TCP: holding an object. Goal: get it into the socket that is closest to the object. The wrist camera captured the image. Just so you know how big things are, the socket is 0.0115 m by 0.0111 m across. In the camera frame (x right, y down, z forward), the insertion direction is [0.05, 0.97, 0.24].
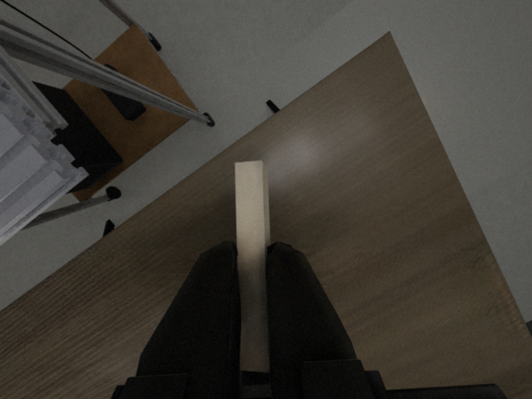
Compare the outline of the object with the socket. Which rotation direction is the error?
Clockwise
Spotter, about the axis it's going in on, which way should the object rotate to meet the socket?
Counterclockwise
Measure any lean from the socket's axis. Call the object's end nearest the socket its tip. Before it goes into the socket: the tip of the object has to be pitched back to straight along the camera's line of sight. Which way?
Away from the lens
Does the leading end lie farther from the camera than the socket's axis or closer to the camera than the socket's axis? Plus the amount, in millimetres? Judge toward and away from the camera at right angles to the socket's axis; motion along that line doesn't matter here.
Closer, 2.7 mm
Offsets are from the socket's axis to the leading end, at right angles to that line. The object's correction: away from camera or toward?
Away from the camera.
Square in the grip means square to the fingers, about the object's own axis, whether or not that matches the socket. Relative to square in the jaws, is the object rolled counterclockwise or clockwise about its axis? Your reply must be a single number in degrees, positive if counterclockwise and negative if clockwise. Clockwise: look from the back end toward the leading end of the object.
-12
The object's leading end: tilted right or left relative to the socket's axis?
Left
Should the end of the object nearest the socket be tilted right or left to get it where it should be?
right
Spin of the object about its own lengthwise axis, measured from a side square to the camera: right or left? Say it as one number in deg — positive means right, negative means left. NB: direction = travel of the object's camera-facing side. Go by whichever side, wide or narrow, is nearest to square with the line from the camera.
-14
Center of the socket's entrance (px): [253, 368]
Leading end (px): [258, 361]
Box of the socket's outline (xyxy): [236, 352, 269, 386]
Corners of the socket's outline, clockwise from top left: [240, 353], [268, 352], [269, 384], [236, 386]
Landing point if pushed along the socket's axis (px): [259, 374]
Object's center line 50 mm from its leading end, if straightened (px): [247, 224]
